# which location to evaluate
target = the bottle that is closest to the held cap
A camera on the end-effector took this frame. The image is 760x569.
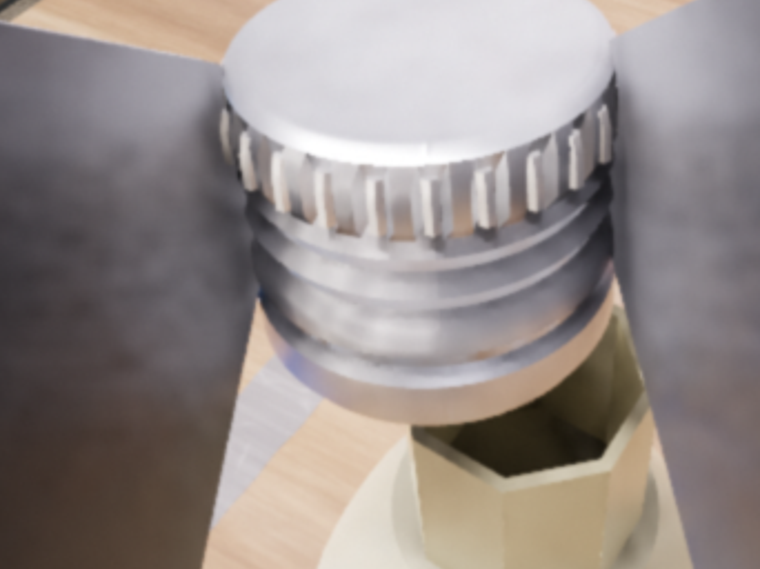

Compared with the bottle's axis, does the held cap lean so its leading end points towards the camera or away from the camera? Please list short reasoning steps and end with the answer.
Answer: If it were straight, the held cap would be seen about 39° from end-on
It's seen about 47° from end-on
Its rear end leans 47 - 39 = 8° away from the camera, so its leading end points towards the camera
Answer: Towards
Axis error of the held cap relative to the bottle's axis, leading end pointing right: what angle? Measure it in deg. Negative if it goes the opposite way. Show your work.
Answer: Leading end at (439, 296)
20 mm back along its center line: (426, 125)
If it were straight, that would be at (428, 144)
The difference has a component of 2.8 px left
At about 11.75 px/mm, that's 2.8 / 11.75 = 0.2 mm
Its rear end leans asin(0.2 / 20) = 1° that way, so its leading end points right
Answer: 1
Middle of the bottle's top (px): (525, 372)
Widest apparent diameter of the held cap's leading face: 346 px
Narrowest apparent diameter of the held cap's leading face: 241 px
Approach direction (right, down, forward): [0.02, 0.75, 0.66]
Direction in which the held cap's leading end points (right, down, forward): [0.04, 0.83, 0.56]
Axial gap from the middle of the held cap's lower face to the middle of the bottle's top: 14.0 mm
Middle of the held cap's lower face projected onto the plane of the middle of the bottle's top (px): (446, 381)
